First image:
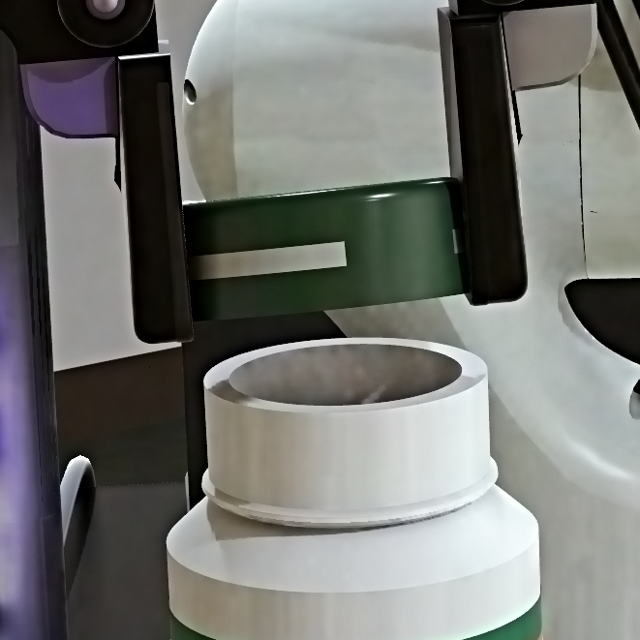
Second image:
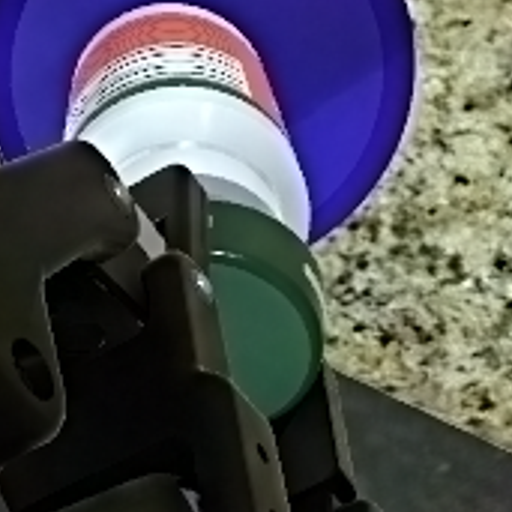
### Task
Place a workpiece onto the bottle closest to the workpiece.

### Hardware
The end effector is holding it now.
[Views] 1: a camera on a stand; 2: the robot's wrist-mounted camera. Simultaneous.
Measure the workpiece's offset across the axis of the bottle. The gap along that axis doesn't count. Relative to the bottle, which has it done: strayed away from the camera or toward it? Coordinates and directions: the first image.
toward

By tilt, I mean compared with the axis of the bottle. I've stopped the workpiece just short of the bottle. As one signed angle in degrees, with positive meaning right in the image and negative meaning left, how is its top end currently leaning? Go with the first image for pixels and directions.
-3°

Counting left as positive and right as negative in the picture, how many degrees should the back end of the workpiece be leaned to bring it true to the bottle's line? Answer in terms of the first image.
-3°

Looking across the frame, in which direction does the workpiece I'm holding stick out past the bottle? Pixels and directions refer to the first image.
To the left.

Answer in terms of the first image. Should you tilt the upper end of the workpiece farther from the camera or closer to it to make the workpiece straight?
closer

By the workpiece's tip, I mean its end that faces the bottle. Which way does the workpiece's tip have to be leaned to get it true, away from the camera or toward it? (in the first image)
Away
